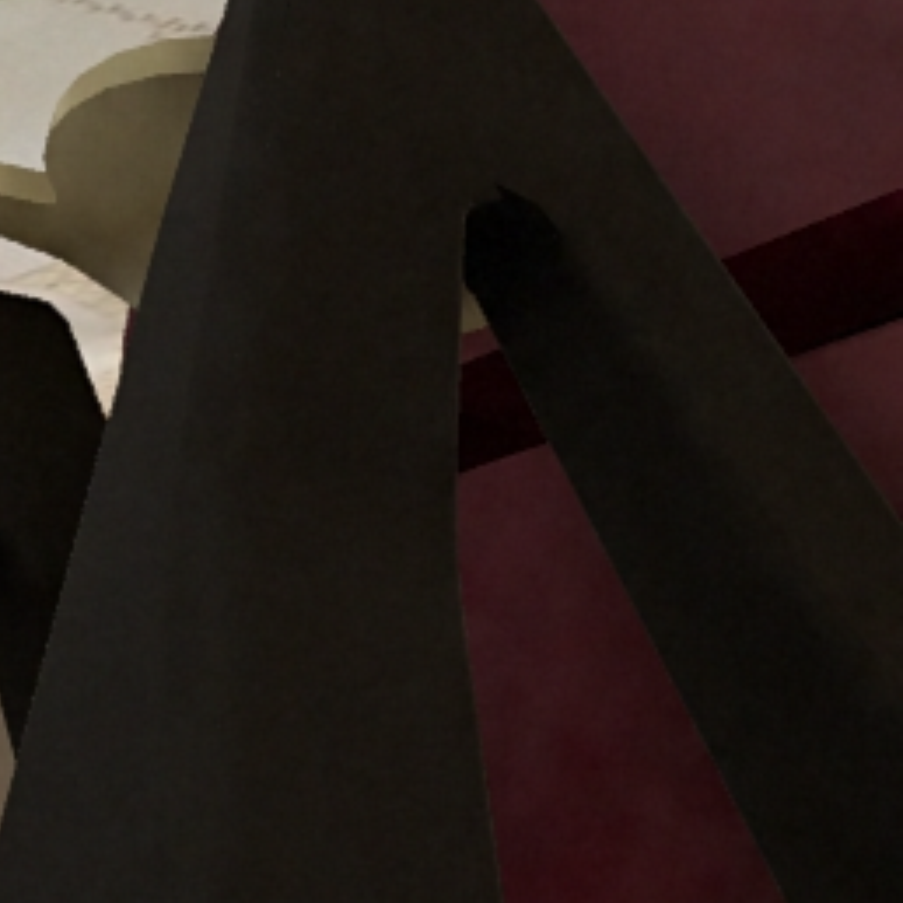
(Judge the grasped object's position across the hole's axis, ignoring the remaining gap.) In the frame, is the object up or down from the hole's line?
It's down from the line in the frame.
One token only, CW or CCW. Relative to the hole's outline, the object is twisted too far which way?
CW
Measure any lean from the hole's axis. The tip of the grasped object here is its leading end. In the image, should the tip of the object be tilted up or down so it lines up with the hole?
up
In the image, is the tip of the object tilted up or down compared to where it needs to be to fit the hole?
down
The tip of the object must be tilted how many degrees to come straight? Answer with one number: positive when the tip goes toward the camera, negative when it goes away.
-13°
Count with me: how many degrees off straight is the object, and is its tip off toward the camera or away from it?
13 degrees, toward the camera.
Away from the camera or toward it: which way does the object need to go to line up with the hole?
toward
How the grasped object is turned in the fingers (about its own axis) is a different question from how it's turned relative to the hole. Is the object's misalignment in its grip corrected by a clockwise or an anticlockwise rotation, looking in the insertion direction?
Anticlockwise
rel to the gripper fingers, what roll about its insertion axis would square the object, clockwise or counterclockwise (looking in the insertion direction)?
counterclockwise
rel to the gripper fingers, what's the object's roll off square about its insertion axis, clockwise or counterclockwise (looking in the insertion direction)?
clockwise
